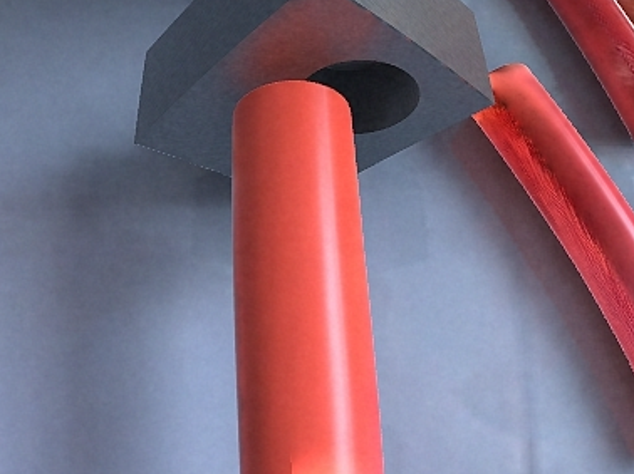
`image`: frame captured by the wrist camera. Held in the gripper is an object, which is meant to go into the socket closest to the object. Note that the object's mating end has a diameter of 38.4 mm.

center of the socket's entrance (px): (358, 99)
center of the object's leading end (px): (291, 115)
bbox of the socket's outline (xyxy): [295, 60, 420, 133]
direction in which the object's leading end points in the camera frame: [-0.04, -0.98, 0.19]
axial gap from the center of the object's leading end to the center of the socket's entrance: 12.3 mm
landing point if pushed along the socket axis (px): (291, 87)
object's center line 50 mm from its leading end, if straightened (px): (295, 252)
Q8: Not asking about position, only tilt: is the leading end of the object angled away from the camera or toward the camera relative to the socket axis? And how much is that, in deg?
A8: 0°
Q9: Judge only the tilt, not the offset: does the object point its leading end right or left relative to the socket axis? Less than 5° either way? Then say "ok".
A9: ok
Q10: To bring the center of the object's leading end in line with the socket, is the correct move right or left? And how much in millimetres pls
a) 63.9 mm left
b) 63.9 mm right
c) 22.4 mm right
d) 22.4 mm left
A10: c
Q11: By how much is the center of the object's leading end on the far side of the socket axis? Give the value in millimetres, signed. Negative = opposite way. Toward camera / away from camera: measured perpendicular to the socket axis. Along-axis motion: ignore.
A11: -8.9
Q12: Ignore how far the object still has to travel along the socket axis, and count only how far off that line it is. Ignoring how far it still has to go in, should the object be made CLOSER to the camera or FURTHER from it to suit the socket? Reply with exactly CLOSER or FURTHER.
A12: FURTHER
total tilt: 1°
